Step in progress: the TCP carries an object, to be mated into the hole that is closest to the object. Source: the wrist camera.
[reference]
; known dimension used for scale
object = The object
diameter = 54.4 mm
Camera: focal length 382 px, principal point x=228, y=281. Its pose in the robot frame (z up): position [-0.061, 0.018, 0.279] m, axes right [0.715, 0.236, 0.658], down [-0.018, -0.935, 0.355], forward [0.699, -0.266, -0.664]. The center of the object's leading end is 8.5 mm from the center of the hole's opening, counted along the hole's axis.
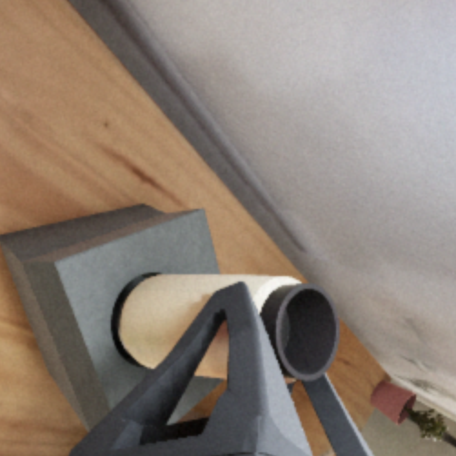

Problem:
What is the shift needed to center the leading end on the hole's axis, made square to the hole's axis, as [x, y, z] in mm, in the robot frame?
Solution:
[1.4, -0.1, -0.1]
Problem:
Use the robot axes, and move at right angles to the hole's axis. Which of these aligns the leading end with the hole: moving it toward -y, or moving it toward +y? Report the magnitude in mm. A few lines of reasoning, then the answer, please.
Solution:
Move toward the bottom of the picture ≈ -0.3 mm, along [-0.21, -0.92, 0.33]
Move away from the viewer ≈ 1.4 mm, along [0.97, -0.23, 0.00]
y: -0.3 × -0.92 + 1.4 × -0.23 = 0.0 mm
Answer: 0.0 mm
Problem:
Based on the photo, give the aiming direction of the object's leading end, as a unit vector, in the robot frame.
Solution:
[0.10, -0.40, -0.91]
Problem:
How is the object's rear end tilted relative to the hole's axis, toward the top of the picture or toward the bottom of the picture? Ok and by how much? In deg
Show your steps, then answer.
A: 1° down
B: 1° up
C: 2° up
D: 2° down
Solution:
Leading end at x=160, y=321
50 mm back along its center line: x=208, y=324
If it were straight, that would be at x=222, y=330
The difference has a component of 4.1 px toward the top of the picture
At about 2.02 px/mm, that's 4.1 / 2.02 = 2.0 mm
Its rear end leans asin(2.0 / 50) = 2° that way, so its leading end points toward the bottom of the picture
Answer: C
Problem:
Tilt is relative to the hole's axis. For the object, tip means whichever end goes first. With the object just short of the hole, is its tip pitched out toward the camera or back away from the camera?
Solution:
Back away from the camera
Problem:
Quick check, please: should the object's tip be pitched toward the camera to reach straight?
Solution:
Yes
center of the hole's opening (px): x=153, y=319
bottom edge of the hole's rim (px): x=144, y=367
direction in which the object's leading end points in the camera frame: [-0.62, 0.05, 0.78]
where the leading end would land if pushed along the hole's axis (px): x=151, y=319
